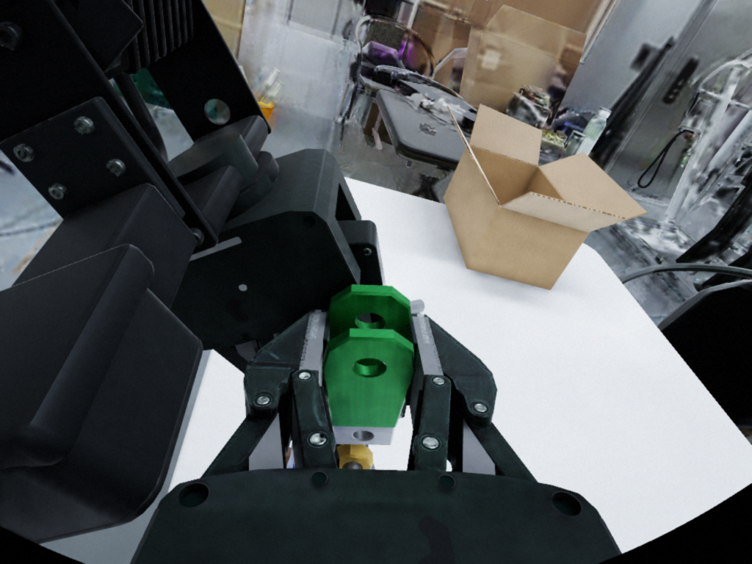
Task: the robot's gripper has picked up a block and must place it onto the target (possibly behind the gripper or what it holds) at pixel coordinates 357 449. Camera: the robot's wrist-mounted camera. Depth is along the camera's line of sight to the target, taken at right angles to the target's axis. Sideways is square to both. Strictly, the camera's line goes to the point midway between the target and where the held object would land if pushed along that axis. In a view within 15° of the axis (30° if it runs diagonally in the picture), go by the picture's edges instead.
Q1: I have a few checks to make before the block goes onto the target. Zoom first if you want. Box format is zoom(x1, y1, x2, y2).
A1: zoom(320, 340, 440, 460)
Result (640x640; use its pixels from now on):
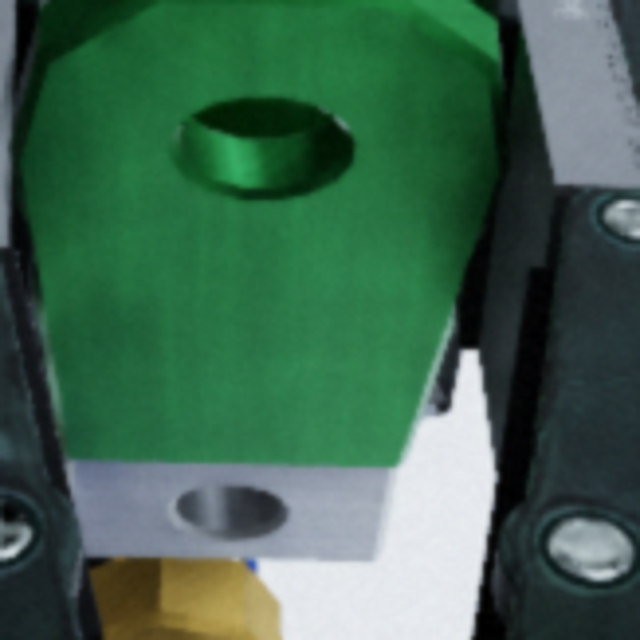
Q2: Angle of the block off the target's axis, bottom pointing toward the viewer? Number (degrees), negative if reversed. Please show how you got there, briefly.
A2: Bottom at (225, 452)
50 mm back along its center line: (253, 116)
If it were straight, that would be at (424, 42)
The difference has a component of 118.8 px toward the viewer
At about 9.32 px/mm, that's 118.8 / 9.32 = 12.7 mm
Its top leans asin(12.7 / 50) = 15° that way, so its bottom points away from the viewer
=> -15
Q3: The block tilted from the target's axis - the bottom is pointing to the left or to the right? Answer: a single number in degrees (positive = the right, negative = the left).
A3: 10
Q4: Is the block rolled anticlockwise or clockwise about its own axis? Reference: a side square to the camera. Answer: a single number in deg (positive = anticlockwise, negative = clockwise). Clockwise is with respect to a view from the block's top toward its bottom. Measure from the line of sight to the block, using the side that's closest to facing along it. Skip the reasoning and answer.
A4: 4
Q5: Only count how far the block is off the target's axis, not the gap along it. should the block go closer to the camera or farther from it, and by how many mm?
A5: closer to the camera, 0.9 mm
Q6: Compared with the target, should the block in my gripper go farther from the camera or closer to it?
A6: It should go closer to the camera.
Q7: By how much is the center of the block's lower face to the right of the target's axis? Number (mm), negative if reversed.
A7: -3.1
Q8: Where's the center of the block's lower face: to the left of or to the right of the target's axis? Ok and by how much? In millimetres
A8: Left, 3.1 mm
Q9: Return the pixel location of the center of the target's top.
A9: (200, 584)
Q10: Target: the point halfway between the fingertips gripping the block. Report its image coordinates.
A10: (251, 27)
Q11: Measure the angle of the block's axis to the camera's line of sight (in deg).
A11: 27°
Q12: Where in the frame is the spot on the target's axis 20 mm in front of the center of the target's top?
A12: (269, 446)
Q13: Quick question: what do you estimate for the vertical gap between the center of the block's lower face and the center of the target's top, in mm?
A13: 15.7 mm
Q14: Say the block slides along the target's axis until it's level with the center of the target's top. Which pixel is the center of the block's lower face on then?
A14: (173, 559)
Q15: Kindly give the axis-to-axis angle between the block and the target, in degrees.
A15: 18°
